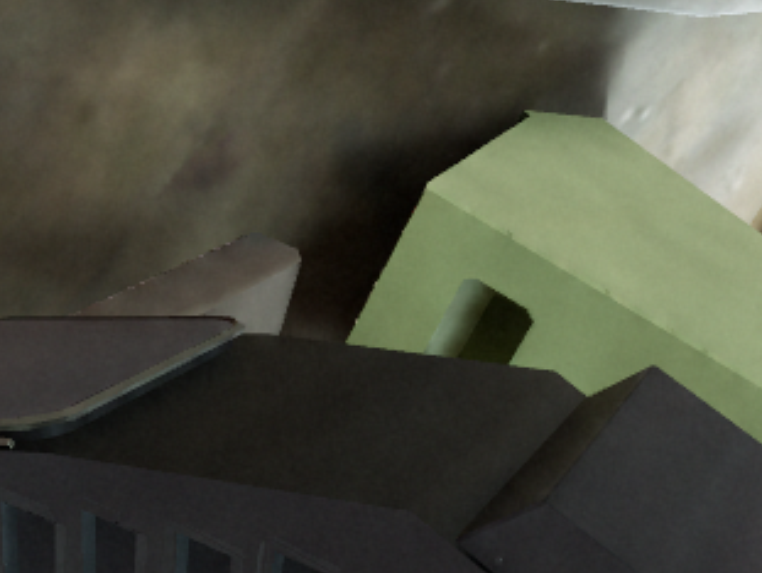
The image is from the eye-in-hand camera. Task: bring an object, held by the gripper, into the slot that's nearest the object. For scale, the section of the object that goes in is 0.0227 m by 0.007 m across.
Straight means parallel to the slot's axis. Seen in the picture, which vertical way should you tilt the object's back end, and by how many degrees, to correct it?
Down, 2°
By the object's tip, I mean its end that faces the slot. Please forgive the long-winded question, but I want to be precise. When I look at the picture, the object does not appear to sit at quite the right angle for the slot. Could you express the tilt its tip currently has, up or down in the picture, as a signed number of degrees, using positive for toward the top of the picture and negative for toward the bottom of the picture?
-2°
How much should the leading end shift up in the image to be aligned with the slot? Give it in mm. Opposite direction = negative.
-7.2
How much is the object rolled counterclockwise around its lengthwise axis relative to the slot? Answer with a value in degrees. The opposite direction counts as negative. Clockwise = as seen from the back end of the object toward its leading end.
+9
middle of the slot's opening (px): [452, 382]
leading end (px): [253, 327]
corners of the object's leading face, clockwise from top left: [252, 226], [309, 251], [253, 426], [199, 400]
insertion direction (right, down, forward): [0.41, -0.27, 0.87]
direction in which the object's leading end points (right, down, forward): [0.40, -0.23, 0.89]
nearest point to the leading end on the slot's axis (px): [420, 415]
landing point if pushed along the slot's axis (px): [293, 300]
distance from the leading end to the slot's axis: 20.9 mm
